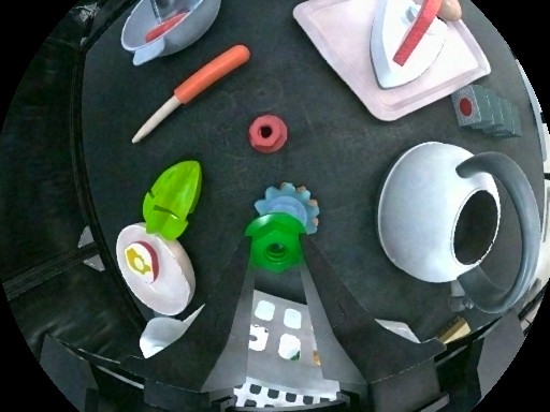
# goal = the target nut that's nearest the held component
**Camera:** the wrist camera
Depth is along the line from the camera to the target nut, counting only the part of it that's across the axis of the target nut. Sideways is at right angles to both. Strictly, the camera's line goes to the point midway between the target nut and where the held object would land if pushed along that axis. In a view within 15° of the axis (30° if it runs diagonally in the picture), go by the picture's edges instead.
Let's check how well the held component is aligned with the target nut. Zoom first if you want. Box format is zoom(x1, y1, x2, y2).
zoom(230, 160, 350, 280)
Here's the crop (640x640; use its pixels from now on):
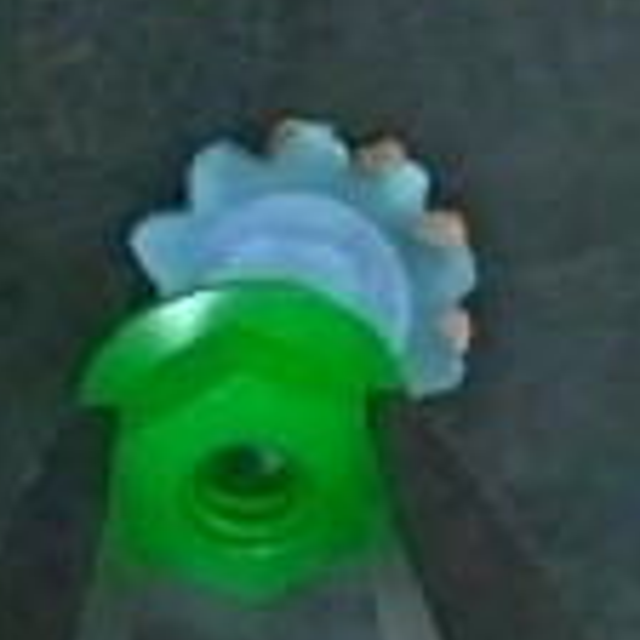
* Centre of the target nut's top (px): [285, 325]
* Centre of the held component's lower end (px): [244, 423]
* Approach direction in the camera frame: [0.16, -0.18, 0.97]
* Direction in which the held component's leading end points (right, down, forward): [-0.03, -0.44, 0.90]
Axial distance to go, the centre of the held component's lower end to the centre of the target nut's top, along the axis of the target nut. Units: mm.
Unclear from this far: roughly 26 to 41 mm. A closer look would help.
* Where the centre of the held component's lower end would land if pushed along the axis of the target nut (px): [287, 329]
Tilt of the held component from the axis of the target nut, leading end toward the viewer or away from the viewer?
Toward
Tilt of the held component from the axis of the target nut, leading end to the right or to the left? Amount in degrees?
Left, 16.0°
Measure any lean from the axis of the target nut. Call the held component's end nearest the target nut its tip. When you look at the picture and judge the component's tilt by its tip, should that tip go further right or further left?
The tip should go further right.
